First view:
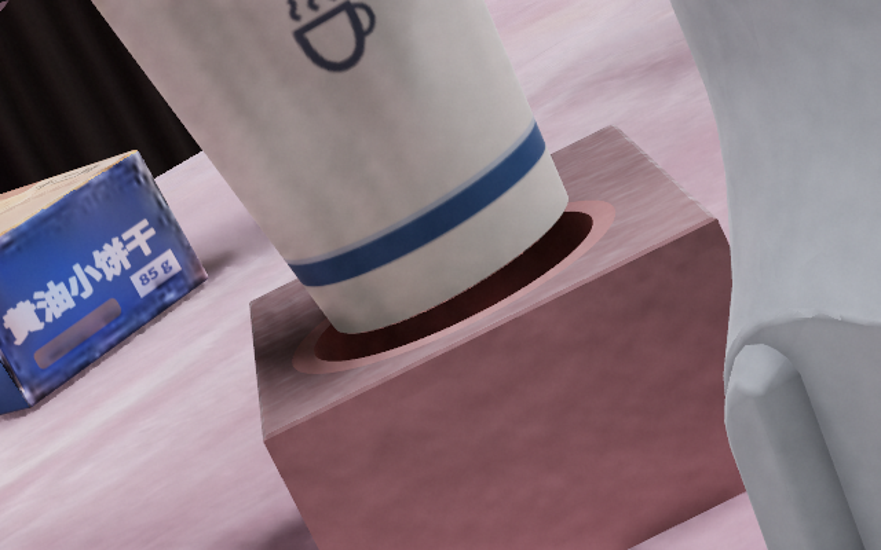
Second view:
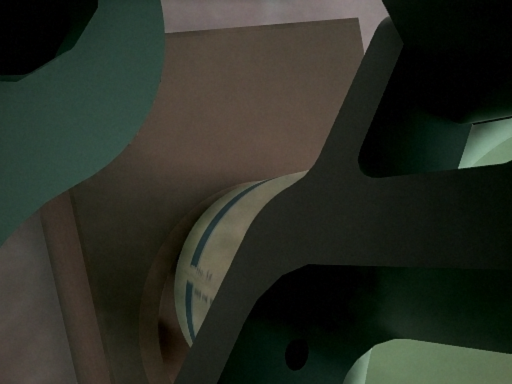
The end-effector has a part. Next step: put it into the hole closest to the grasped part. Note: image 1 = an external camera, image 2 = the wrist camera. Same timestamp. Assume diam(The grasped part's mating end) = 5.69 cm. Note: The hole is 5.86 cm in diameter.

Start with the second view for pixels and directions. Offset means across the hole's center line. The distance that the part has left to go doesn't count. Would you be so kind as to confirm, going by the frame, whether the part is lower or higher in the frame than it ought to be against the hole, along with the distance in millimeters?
Higher, 8 mm
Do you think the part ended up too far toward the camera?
Yes
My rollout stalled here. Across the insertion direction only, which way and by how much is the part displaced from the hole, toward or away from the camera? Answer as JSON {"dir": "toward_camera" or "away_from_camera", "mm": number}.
{"dir": "toward_camera", "mm": 3}
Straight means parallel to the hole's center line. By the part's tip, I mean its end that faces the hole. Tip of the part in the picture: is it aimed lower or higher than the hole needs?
higher
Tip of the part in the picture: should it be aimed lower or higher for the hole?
lower
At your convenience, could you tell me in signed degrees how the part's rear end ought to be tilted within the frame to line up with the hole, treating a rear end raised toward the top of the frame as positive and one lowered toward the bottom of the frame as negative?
+3°
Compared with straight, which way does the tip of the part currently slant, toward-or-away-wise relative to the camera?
Away from the camera
